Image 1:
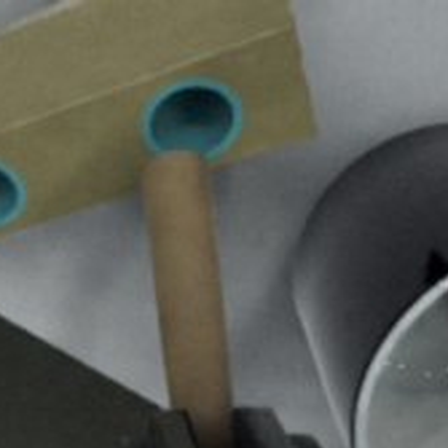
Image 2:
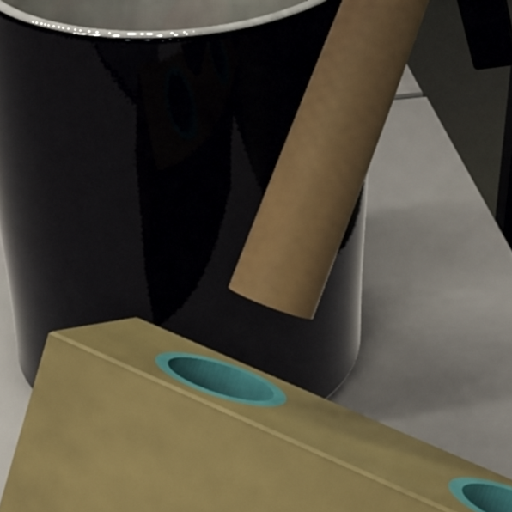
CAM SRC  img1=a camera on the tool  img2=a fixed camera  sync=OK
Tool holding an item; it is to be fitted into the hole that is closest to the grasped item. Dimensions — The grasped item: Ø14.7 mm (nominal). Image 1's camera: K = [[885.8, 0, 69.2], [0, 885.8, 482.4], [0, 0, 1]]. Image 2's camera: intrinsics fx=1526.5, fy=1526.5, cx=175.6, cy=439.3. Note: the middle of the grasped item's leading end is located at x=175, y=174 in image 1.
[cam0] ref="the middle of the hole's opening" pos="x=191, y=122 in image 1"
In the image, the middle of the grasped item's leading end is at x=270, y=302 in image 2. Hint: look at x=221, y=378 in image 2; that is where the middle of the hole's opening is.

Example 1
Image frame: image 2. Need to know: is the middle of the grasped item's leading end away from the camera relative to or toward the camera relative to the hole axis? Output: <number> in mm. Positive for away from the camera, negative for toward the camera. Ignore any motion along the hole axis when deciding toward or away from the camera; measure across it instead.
-2.5
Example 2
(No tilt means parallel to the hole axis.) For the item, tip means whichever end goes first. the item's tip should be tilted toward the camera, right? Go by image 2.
no
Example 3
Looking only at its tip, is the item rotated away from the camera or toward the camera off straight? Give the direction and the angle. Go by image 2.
Toward the camera, 6°
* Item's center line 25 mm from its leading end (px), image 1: x=186, y=269
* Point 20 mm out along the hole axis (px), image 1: x=198, y=186
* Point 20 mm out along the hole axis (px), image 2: x=257, y=266
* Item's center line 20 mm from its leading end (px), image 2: x=314, y=186
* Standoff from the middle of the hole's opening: 15.5 mm
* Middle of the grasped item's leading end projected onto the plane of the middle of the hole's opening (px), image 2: x=241, y=389
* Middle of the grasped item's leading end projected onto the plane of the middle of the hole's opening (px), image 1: x=171, y=125
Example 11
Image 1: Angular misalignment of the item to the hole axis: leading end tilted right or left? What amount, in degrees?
1 degree left
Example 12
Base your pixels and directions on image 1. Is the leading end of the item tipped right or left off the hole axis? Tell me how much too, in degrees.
1 degree left
